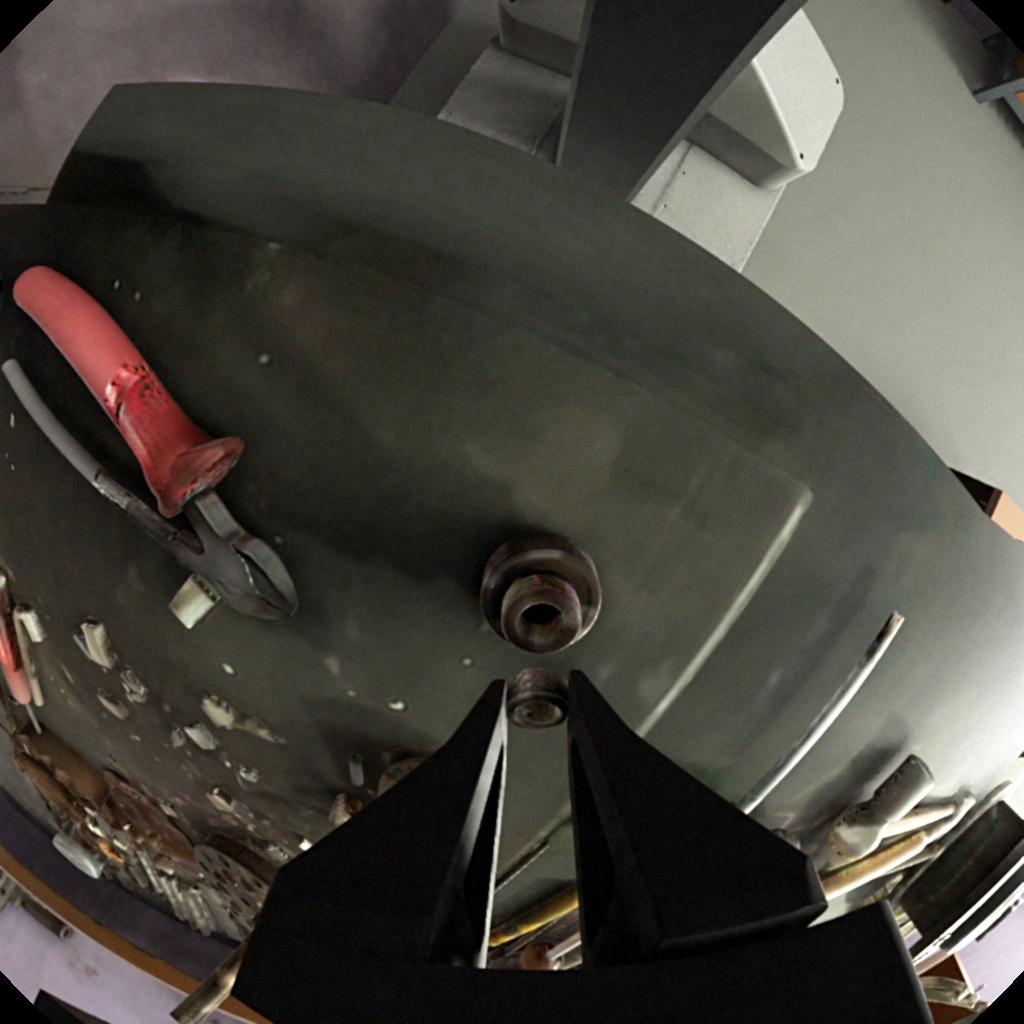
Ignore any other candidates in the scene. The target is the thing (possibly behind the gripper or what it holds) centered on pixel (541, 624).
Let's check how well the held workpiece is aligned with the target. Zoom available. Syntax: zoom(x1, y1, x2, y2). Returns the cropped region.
zoom(410, 540, 650, 780)
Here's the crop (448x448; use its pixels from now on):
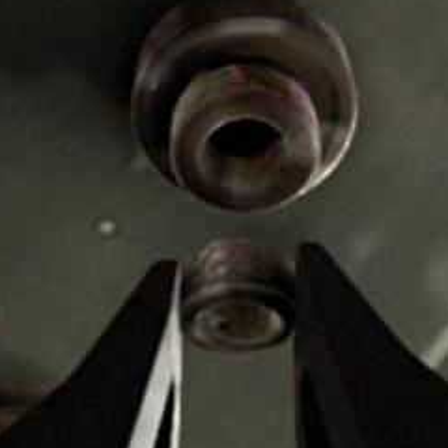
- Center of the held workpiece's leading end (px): [237, 272]
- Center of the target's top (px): [245, 157]
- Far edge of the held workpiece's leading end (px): [239, 306]
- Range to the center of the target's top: 11.2 cm
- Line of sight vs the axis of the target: 34°
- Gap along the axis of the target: 1.9 mm
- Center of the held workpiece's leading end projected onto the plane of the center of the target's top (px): [237, 263]
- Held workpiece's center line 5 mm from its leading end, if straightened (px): [238, 297]
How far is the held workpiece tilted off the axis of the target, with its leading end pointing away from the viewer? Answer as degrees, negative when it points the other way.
-12
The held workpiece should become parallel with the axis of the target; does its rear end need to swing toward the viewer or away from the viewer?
Toward
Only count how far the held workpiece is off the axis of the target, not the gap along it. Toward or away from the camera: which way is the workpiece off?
Away from the camera
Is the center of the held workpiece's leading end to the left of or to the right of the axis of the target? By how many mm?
Left, 1.7 mm
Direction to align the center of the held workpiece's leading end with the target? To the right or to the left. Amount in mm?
Right, 1.7 mm
